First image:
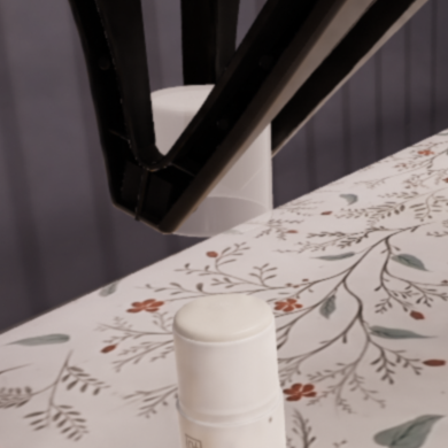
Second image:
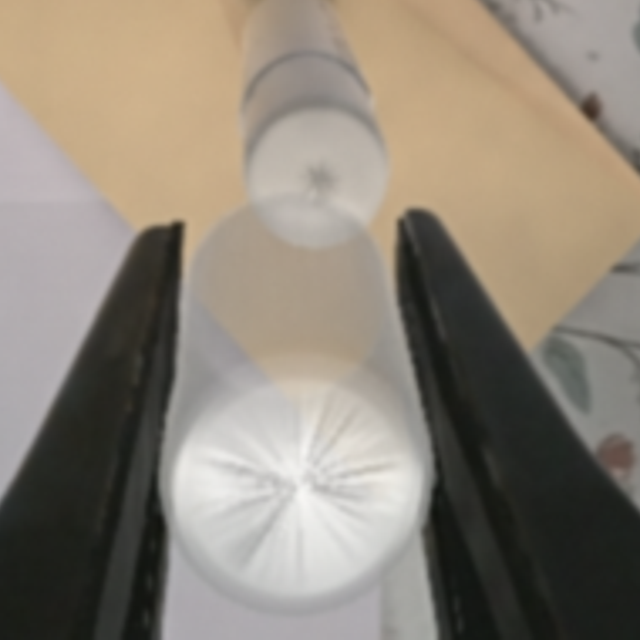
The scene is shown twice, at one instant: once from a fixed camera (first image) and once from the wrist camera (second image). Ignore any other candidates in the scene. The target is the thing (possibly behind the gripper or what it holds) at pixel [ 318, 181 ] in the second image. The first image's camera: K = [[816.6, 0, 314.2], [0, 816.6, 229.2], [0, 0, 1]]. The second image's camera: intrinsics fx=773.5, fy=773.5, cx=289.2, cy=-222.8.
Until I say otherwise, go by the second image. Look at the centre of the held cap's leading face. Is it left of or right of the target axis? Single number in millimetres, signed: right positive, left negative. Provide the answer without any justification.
-6.2
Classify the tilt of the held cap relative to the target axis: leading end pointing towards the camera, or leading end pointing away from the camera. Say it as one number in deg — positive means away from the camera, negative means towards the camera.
-3
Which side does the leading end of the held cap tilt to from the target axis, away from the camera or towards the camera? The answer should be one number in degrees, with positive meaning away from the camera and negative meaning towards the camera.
-3
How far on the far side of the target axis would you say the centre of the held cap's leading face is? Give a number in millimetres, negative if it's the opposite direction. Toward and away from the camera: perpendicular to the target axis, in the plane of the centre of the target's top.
+2.0
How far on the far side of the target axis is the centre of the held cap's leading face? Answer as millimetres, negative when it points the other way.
+2.0
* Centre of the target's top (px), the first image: (222, 305)
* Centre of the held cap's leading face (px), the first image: (211, 215)
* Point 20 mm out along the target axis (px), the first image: (215, 222)
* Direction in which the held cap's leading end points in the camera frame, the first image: [-0.01, 0.94, 0.35]
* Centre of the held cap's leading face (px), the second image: (287, 296)
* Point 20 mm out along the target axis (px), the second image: (332, 254)
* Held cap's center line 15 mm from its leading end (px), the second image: (292, 394)
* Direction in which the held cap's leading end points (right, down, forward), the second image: [-0.04, -0.01, 1.00]
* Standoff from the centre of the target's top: 23.8 mm
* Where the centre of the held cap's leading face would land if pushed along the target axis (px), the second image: (280, 200)
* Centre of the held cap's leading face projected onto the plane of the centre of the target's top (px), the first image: (219, 317)
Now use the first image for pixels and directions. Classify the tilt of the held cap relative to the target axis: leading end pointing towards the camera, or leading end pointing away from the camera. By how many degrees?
2° away
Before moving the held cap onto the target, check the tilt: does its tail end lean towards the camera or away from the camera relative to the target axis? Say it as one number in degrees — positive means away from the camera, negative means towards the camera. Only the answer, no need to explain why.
-2
